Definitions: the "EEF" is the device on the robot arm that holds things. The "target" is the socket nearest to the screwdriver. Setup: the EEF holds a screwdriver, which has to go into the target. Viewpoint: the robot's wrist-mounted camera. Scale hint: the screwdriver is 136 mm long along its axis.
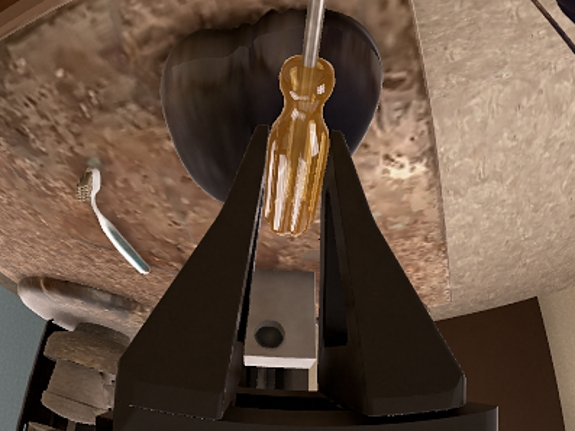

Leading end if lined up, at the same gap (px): [287, 225]
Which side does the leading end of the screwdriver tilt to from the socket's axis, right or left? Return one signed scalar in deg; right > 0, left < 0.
1
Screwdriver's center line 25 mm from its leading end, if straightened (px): [295, 180]
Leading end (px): [288, 222]
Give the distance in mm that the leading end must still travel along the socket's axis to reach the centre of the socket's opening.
Can't tell exactly at this size: roughly 134 to 163 mm. A closer look would help.
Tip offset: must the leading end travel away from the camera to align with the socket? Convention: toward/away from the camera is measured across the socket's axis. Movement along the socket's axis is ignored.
No
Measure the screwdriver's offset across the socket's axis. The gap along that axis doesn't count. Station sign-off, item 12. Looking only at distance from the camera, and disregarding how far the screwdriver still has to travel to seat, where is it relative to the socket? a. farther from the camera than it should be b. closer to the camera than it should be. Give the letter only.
a
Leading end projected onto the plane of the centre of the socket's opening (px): [269, 331]
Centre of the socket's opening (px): [269, 334]
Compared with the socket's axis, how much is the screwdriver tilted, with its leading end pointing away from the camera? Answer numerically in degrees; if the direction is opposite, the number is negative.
-4
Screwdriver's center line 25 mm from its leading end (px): [294, 175]
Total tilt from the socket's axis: 4°
